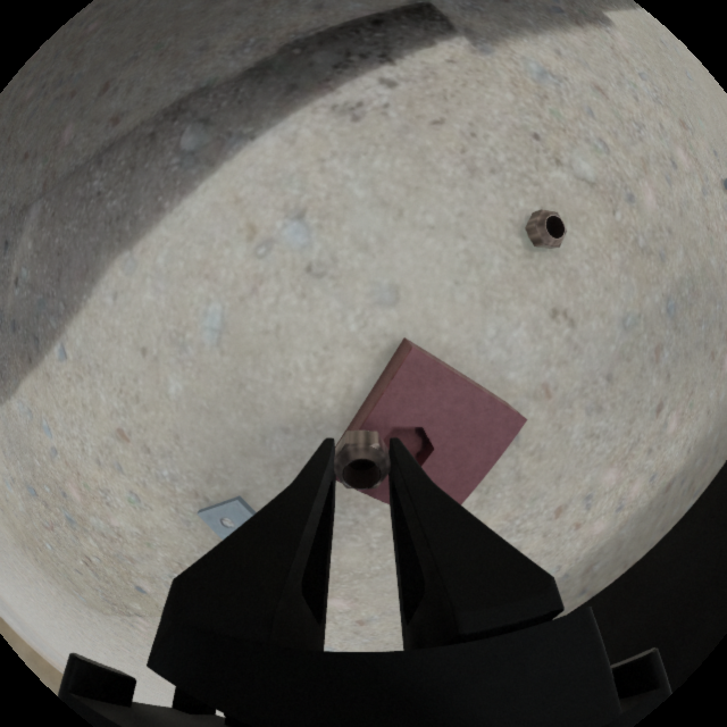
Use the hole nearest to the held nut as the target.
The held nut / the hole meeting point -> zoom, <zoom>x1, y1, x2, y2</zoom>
<zoom>210, 280, 480, 550</zoom>
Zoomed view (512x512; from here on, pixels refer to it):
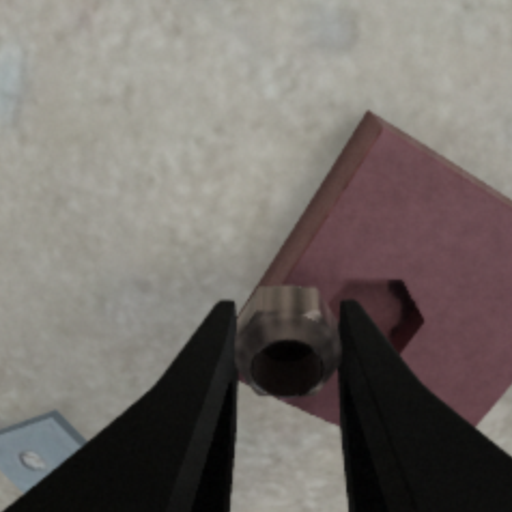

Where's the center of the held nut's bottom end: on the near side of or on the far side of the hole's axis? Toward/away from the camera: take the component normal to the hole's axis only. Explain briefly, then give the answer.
Leading end at (286, 325), hole at (371, 322)
Gap along the axis ≈ 23.8 mm
Pushed straight in, it lands at (287, 276)
Its miss has a component of 56.8 px to the near side
Scale that way ≈ 3.65 px/mm
Offset = 56.8 / 3.65 = 15.6 mm
Final answer: near side

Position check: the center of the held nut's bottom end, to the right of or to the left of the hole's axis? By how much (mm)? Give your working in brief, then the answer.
Leading end at (286, 325), hole at (371, 322)
Gap along the axis ≈ 23.8 mm
Pushed straight in, it lands at (287, 276)
Its miss has a component of 77.0 px left
Scale that way ≈ 4.14 px/mm
Offset = 77.0 / 4.14 = 18.6 mm
Final answer: left, 18.6 mm

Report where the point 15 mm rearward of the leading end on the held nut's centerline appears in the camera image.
(287, 367)

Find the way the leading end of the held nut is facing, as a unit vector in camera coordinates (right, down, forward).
[-0.01, -0.25, 0.97]

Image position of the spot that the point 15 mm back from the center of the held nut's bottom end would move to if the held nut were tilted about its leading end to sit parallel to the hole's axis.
(286, 366)
